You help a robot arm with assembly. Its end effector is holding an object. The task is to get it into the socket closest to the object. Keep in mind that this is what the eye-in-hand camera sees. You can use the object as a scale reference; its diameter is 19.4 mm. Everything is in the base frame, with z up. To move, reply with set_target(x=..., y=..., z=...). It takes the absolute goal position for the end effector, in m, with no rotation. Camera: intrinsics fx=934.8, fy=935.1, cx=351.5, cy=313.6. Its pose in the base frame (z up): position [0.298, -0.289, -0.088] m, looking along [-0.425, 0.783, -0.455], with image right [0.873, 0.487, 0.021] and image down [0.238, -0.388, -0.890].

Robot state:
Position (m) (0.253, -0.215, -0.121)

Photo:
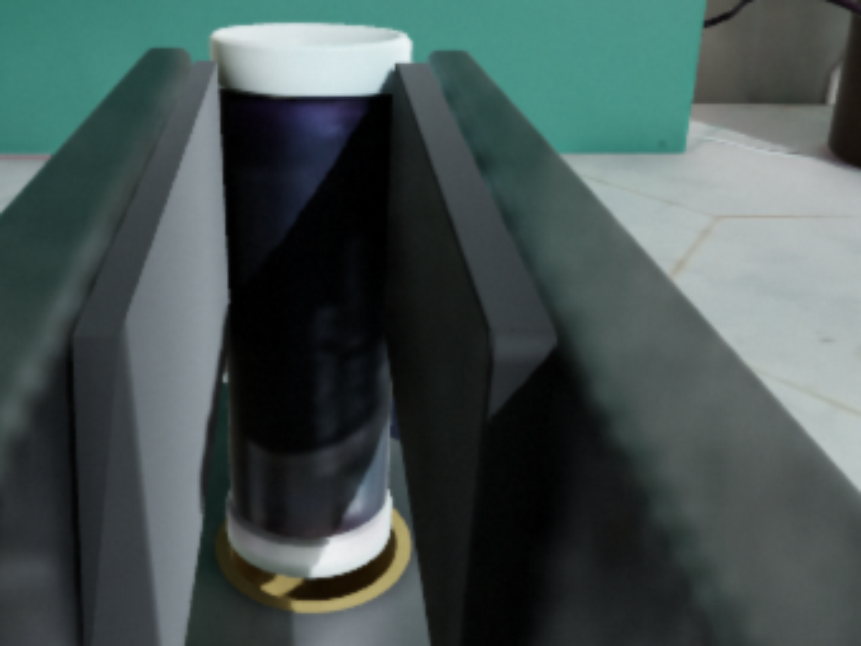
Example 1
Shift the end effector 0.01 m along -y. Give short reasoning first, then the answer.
Now at (0.253, -0.215, -0.121)
Move by (0.000, -0.010, 0.000)
x: 0.253 + 0.000 = 0.253
y: -0.215 - 0.010 = -0.225
z: -0.121 + 0.000 = -0.121
So: set_target(x=0.253, y=-0.225, z=-0.121)
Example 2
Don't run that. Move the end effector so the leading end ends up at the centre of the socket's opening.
set_target(x=0.253, y=-0.215, z=-0.123)
